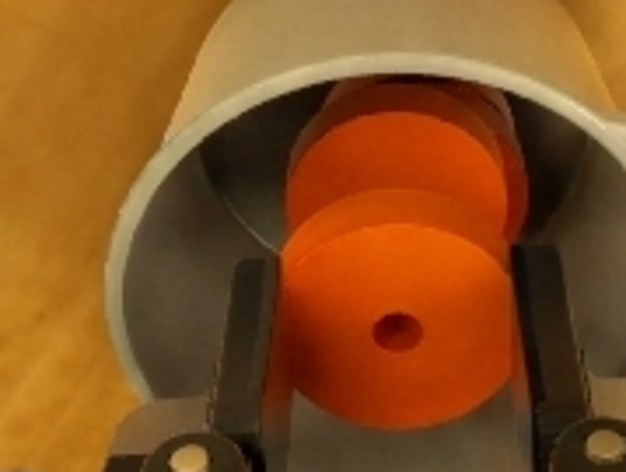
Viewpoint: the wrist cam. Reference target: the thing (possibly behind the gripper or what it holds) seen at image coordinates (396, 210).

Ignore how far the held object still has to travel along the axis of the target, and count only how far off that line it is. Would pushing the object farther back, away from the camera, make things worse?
No

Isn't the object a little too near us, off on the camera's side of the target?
Yes

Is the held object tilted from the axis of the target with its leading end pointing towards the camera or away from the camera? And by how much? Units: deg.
0 degrees

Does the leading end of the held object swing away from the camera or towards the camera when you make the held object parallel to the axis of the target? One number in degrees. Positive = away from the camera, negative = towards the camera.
0

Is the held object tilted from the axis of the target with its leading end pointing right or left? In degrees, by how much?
0 degrees
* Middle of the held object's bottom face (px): (396, 291)
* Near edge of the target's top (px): (394, 111)
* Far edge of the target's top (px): (398, 300)
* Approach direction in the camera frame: [0.01, -0.56, 0.83]
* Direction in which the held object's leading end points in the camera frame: [0.01, -0.56, 0.83]
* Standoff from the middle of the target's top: 25 mm
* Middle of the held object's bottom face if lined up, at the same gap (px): (398, 301)
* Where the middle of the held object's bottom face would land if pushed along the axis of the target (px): (394, 200)
